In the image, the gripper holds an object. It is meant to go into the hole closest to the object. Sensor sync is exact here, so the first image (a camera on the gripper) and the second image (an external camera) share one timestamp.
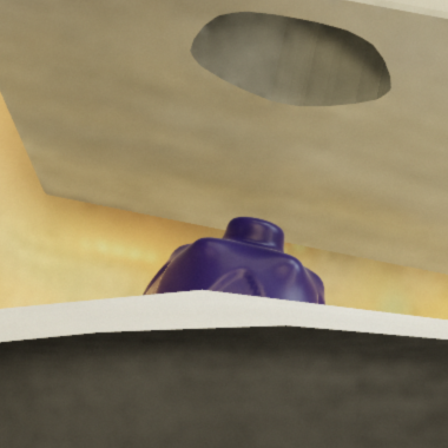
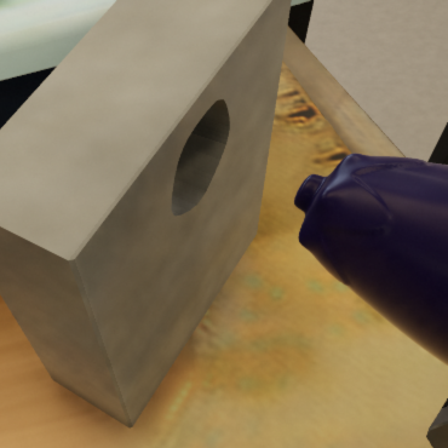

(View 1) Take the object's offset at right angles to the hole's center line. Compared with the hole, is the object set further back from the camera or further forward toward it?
Further forward

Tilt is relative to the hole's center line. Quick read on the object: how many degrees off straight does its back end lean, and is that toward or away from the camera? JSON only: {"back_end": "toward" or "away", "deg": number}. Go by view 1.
{"back_end": "away", "deg": 6}

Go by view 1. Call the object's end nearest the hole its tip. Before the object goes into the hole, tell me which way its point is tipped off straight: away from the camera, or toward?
Toward

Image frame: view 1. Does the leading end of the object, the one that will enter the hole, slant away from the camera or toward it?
toward
